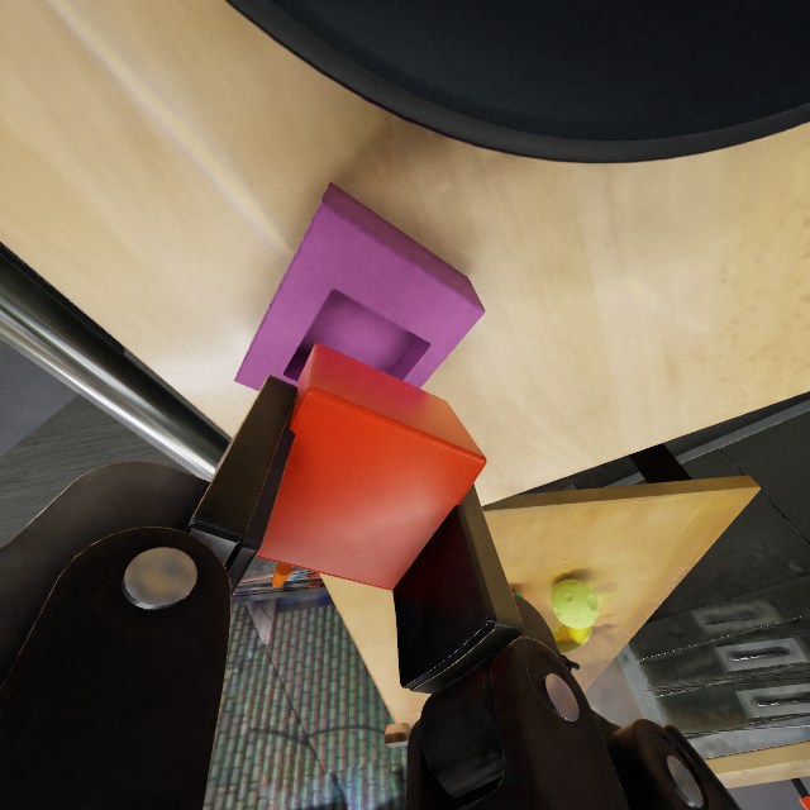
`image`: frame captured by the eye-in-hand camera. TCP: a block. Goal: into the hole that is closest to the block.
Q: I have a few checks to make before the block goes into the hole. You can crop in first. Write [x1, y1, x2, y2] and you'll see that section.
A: [180, 280, 600, 700]
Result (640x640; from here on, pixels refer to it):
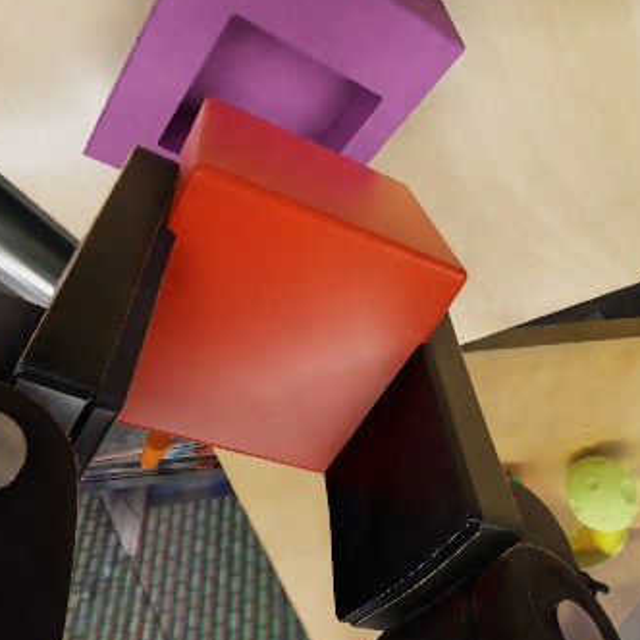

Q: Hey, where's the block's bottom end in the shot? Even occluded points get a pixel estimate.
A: (265, 234)

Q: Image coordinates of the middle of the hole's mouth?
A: (268, 121)

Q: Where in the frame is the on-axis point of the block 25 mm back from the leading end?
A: (276, 335)

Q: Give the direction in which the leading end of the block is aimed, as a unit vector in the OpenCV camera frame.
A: [-0.17, -0.40, 0.90]

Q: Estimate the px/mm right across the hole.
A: 5.0

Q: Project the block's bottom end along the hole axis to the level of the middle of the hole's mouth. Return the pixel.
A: (270, 107)

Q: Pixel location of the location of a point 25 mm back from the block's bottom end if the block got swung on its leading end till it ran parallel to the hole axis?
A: (259, 379)

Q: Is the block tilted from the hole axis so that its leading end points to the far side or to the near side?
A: Far side

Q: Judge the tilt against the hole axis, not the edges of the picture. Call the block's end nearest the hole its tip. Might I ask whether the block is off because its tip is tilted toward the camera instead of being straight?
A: No

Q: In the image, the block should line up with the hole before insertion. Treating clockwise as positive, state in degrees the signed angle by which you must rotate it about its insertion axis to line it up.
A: +4°

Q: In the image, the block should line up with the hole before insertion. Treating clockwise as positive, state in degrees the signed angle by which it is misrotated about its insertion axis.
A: -4°

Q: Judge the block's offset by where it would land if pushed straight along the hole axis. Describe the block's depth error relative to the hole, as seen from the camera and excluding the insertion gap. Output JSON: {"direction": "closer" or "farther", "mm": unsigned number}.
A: {"direction": "closer", "mm": 3.4}

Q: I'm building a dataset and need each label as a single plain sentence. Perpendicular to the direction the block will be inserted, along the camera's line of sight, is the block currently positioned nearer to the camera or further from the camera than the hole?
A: It is positioned nearer to the camera.

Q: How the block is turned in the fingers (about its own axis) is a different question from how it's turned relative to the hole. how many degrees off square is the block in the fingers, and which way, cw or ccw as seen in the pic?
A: 5° ccw

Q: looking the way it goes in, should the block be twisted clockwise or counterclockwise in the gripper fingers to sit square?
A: clockwise

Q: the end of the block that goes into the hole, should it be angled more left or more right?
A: right
